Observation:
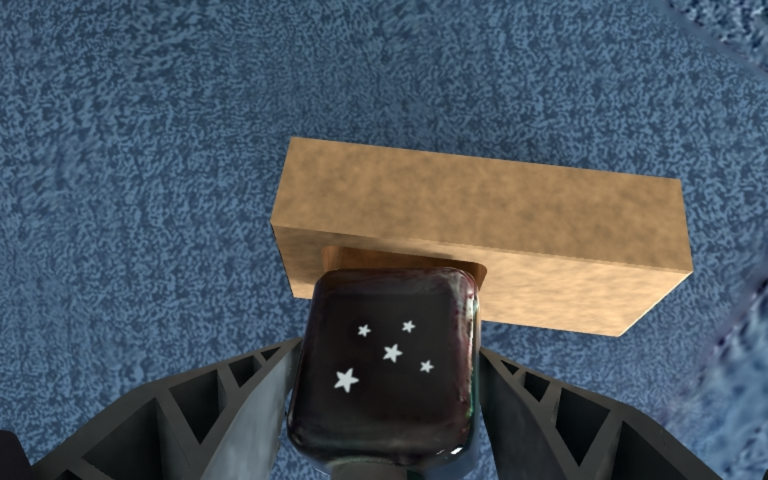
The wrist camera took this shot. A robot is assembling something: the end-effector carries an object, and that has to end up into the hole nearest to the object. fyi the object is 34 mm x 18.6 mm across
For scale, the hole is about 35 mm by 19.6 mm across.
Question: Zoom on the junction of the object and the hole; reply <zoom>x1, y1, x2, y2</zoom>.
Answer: <zoom>240, 170, 550, 480</zoom>
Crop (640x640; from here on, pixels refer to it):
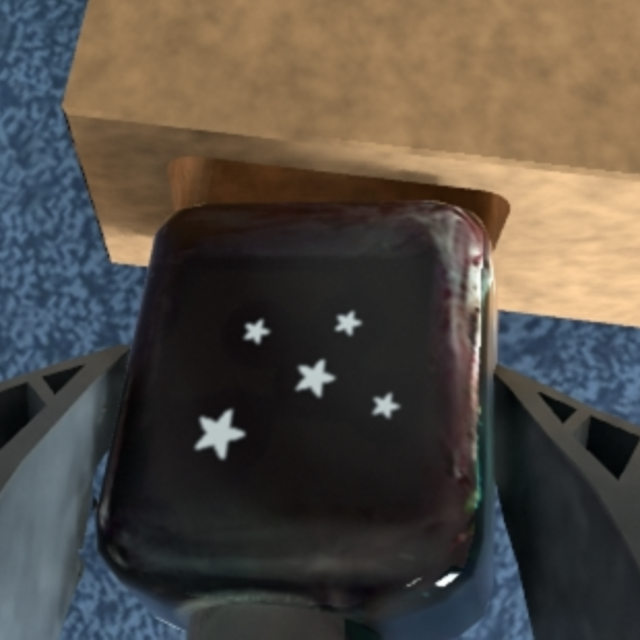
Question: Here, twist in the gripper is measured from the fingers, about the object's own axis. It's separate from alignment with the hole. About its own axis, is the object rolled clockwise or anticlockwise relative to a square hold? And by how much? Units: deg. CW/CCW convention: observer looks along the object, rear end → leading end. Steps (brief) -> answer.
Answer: Across its leading end, its midline runs from [181, 248] to [489, 247]
Square in the fingers, that would run from [175, 231] to [487, 265]
So it's rolled about 12° anticlockwise
Answer: Anticlockwise, 12°
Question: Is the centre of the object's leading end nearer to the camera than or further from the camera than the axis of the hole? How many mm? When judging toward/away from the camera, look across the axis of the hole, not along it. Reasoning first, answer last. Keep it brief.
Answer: Leading end at [330, 248], hole at [335, 215]
Gap along the axis ≈ 3.8 mm
Pushed straight in, it lands at [334, 215]
Its miss has a component of 0.2 px further from the camera
Scale that way ≈ 4.02 px/mm
Offset = 0.2 / 4.02 = 0.0 mm
Answer: 0.0 mm
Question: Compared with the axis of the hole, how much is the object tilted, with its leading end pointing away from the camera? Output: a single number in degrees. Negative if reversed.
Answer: 7
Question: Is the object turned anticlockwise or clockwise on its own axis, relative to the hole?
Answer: Anticlockwise
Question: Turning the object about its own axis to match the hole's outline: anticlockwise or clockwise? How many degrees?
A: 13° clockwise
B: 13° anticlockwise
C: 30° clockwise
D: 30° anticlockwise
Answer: A
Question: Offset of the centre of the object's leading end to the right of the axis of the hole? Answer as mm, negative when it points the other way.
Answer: -0.1
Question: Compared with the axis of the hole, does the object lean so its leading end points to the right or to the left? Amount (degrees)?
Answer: 0°
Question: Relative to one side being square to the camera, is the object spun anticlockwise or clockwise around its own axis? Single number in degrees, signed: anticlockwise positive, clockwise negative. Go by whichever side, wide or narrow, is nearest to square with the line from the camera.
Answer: 13
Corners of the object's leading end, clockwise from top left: [157, 201], [483, 197], [494, 292], [202, 290]
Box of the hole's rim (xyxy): [164, 152, 516, 270]
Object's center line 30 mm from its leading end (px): [298, 533]
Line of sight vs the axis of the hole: 65°
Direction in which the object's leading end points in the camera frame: [0.11, -0.81, 0.58]
